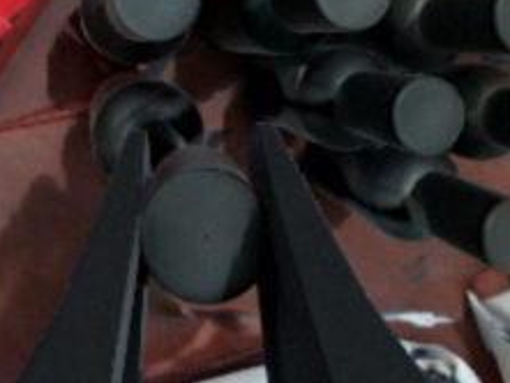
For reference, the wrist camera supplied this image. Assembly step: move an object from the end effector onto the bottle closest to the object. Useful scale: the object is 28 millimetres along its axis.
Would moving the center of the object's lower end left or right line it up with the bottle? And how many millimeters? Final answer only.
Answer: Left, 4 mm

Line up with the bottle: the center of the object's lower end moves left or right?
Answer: Left

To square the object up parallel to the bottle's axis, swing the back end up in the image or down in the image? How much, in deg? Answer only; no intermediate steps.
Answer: Down, 5 deg

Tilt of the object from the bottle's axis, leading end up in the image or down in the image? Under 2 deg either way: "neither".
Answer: Down

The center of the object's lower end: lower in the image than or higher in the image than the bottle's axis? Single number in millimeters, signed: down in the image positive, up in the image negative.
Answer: +3

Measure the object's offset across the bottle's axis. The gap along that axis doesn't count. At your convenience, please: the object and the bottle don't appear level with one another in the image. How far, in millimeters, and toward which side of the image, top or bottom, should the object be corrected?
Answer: Toward the top, 3 mm
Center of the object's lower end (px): [197, 192]
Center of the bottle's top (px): [169, 165]
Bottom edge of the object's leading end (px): [197, 241]
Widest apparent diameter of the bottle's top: 39 px
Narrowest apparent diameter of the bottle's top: 36 px
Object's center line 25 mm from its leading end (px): [204, 230]
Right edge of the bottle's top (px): [188, 164]
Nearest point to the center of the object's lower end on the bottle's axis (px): [179, 179]
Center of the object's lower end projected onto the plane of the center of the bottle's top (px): [185, 177]
